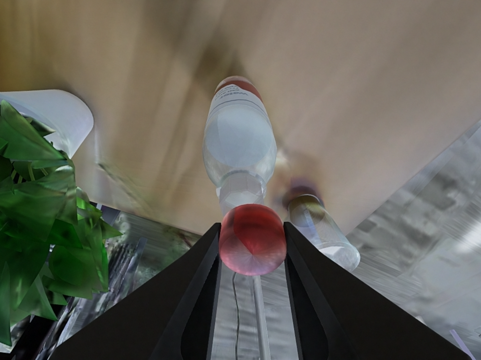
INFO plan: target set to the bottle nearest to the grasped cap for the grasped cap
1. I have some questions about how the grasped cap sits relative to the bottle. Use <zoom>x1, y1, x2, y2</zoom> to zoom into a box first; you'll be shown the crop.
<zoom>170, 150, 300, 280</zoom>
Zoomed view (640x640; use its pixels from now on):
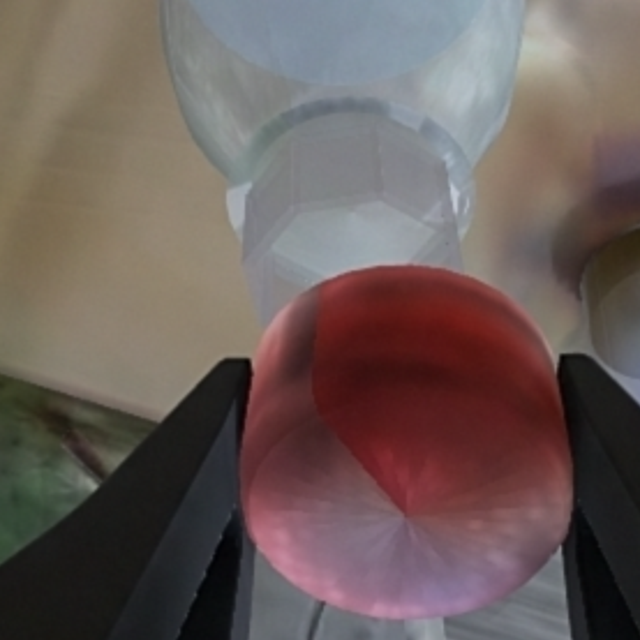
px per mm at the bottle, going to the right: 8.5
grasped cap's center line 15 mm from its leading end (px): [407, 499]
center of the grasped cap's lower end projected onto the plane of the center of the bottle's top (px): [393, 280]
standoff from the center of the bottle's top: 17 mm
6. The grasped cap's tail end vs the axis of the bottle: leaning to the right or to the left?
left
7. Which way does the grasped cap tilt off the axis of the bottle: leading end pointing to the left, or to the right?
right
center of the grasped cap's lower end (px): [404, 388]
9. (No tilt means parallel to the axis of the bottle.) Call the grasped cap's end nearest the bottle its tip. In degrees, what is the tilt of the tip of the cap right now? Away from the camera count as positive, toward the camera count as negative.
+5°
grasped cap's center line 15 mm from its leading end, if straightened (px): [416, 508]
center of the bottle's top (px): [354, 280]
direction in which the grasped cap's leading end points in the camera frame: [0.03, -0.51, 0.86]
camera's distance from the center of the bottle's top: 13.2 cm
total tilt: 6°
